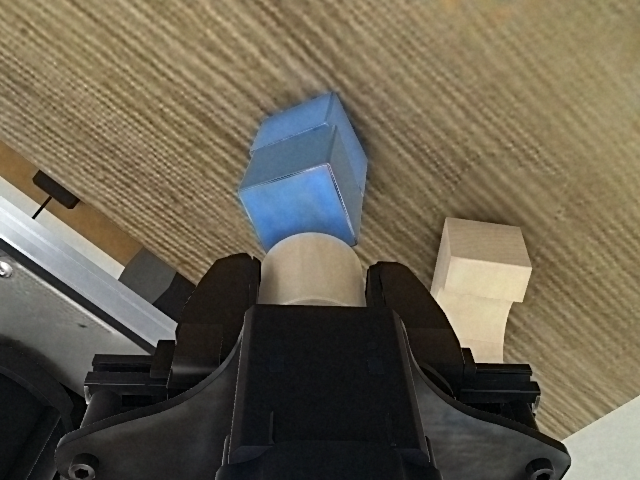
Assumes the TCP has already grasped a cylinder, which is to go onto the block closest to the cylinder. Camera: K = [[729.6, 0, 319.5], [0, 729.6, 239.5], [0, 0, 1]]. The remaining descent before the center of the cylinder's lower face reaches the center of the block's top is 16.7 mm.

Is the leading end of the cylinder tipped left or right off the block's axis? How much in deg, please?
Left, 7 deg
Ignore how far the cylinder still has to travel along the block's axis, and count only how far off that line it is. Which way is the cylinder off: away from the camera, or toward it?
away
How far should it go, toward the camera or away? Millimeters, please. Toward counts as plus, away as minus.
+7 mm
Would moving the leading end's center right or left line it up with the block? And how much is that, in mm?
Left, 7 mm
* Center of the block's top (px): [298, 218]
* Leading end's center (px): [311, 274]
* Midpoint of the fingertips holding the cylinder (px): [311, 293]
